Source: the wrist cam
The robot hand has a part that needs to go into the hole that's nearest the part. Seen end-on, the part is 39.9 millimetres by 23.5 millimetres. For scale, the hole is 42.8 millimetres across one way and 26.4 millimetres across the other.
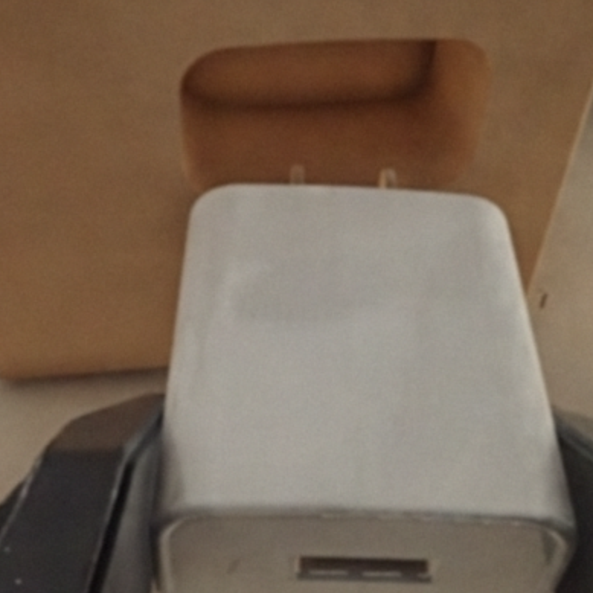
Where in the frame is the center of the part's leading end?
(341, 178)
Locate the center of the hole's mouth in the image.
(335, 125)
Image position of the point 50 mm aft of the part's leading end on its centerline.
(354, 477)
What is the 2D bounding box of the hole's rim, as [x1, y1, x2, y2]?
[175, 33, 502, 207]
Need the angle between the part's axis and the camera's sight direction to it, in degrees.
38.6°
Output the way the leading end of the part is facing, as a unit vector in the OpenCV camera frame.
[0.00, -0.72, 0.70]
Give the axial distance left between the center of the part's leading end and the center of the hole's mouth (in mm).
3 mm
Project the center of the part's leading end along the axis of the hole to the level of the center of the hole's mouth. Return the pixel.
(337, 166)
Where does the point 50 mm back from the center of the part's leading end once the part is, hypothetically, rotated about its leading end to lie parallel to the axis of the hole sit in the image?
(425, 474)
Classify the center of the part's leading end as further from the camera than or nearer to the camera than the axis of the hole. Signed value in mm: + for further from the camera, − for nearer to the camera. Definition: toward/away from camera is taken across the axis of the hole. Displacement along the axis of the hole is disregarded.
7
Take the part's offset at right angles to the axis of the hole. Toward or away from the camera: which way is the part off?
Away from the camera
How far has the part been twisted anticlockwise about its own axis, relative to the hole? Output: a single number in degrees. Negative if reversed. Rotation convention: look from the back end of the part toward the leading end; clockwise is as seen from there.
-0.7
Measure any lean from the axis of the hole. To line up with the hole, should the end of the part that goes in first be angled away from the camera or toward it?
toward
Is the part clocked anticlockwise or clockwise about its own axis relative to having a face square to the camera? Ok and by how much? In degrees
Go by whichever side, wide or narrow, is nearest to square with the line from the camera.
clockwise, 7.1°
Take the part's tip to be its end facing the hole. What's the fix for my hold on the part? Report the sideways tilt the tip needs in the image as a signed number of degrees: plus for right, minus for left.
-8.2°
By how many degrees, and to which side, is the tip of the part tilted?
8.2° to the right
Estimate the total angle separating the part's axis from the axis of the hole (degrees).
8.6°
